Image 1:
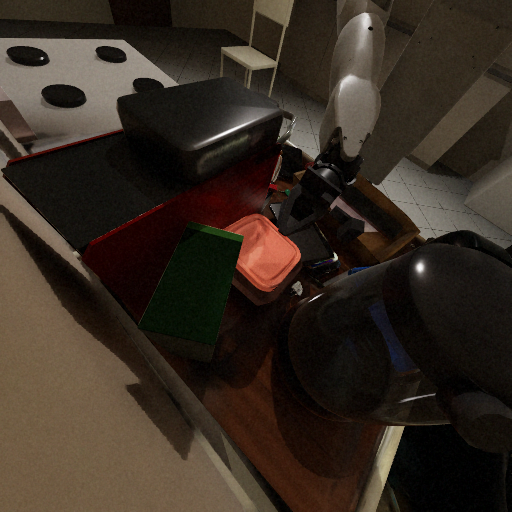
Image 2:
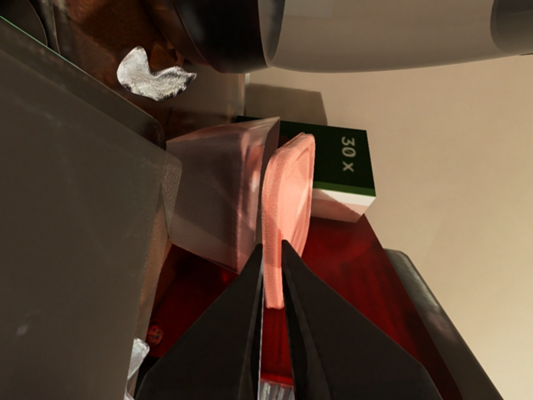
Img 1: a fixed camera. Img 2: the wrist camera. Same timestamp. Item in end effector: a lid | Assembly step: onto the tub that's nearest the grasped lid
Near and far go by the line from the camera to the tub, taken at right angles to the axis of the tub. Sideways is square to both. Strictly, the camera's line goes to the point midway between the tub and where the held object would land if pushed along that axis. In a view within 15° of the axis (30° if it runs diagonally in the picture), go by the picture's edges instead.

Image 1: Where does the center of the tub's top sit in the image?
(263, 262)
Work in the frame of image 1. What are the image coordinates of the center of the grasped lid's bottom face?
(260, 249)
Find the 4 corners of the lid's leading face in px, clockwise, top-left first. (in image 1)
(207, 240), (255, 212), (302, 256), (267, 298)
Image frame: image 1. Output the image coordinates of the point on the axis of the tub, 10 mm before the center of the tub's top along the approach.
(265, 258)
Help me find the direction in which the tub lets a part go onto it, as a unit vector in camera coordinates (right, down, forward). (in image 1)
[-0.21, 0.51, 0.83]
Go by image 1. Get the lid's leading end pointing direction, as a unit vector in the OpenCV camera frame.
[-0.42, 0.55, 0.72]
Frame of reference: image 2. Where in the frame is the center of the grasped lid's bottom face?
(288, 212)
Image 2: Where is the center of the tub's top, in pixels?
(267, 191)
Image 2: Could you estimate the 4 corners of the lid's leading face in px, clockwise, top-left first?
(259, 161), (306, 128), (300, 231), (265, 323)
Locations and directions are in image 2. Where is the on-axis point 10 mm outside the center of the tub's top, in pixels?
(281, 193)
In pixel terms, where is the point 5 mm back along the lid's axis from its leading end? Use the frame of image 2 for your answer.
(295, 213)
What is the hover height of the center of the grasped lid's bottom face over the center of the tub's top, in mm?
18
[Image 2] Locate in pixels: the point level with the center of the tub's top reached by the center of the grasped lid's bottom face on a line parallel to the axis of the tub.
(265, 208)
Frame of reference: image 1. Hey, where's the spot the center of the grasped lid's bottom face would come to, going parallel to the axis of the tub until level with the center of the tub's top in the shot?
(257, 255)
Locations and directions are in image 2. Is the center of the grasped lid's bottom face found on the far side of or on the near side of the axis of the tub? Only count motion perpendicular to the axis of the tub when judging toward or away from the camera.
Far side
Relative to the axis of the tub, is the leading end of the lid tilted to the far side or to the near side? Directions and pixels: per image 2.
Far side
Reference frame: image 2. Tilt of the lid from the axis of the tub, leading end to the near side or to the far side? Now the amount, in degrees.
14° to the far side
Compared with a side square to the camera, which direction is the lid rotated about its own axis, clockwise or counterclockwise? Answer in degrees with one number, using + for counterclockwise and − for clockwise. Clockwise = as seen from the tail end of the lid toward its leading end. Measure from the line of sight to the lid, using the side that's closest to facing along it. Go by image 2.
+29
